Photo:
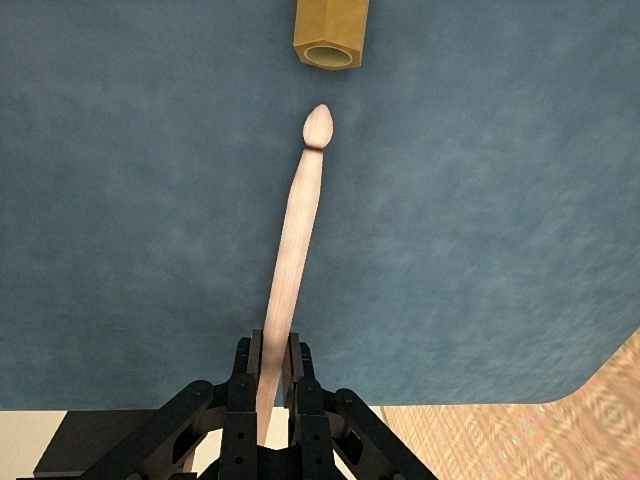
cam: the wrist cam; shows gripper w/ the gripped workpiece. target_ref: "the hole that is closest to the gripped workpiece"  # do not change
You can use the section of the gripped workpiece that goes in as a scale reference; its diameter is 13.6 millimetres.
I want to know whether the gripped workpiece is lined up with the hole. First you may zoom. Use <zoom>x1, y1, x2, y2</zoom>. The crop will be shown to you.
<zoom>220, 10, 460, 250</zoom>
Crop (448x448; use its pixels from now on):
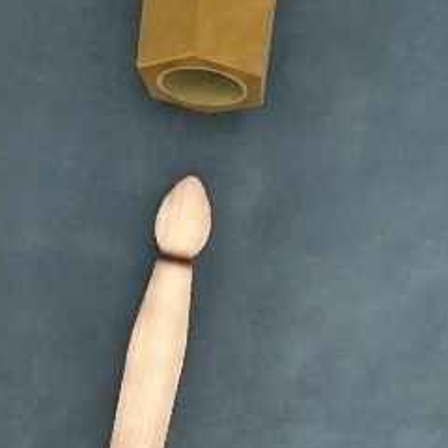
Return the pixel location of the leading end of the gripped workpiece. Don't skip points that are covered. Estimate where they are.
x=193, y=175
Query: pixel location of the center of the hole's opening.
x=202, y=87
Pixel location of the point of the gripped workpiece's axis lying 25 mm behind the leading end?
x=172, y=279
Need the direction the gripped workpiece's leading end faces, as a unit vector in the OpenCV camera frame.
[0.21, -0.92, -0.33]
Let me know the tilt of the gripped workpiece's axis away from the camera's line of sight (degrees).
86.0
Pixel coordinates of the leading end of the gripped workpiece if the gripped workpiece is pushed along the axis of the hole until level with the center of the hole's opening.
x=202, y=100
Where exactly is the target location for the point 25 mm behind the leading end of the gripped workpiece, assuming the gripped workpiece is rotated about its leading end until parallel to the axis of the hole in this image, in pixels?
x=181, y=281
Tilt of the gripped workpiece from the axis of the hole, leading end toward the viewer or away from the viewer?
toward
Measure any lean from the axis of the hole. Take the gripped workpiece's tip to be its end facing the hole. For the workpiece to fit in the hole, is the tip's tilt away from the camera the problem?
No
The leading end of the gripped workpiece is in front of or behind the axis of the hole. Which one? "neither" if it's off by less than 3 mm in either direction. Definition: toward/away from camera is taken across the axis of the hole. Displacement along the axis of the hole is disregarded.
behind
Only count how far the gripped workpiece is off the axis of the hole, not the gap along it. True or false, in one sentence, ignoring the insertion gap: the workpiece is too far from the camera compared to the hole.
True, it is too far from the camera.
